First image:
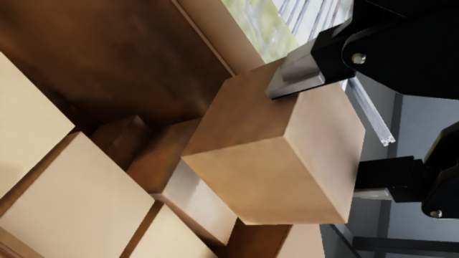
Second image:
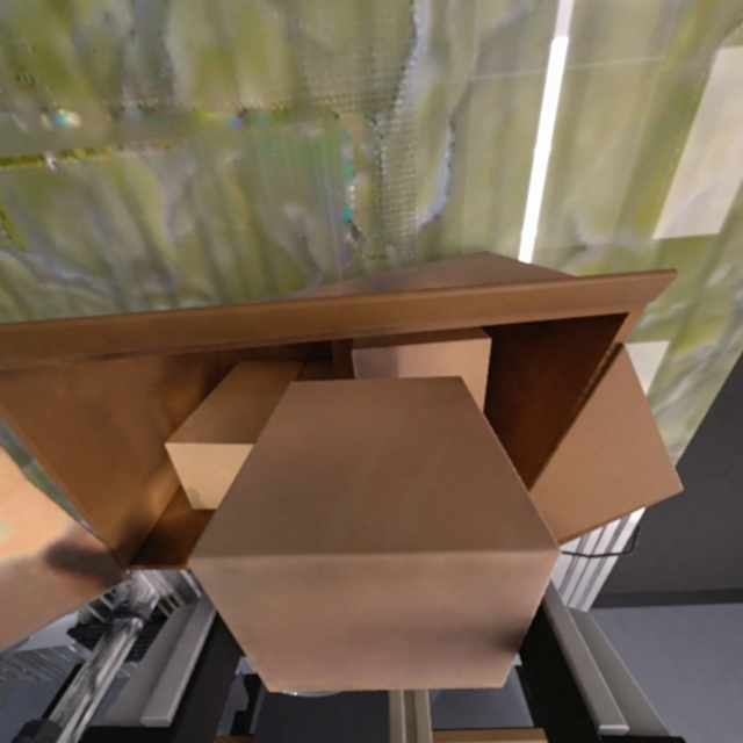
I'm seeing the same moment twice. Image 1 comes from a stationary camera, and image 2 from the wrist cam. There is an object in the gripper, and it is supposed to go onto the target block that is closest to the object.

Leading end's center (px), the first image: (235, 151)
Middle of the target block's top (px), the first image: (124, 150)
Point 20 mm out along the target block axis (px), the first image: (140, 147)
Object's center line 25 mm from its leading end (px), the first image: (272, 145)
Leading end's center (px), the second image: (379, 442)
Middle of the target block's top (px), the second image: (347, 355)
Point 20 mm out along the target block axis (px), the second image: (345, 369)
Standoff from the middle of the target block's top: 87 mm
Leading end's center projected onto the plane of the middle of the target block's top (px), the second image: (375, 349)
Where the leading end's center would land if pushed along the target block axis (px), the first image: (145, 164)

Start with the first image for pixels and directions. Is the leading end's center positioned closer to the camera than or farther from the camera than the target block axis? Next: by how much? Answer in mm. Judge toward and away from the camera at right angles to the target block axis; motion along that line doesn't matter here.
15 mm farther

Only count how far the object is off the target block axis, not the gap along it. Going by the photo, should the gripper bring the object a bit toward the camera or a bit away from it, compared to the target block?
A bit toward the camera, 15 mm.

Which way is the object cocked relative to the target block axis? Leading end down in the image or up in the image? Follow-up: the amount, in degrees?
0.1 deg down
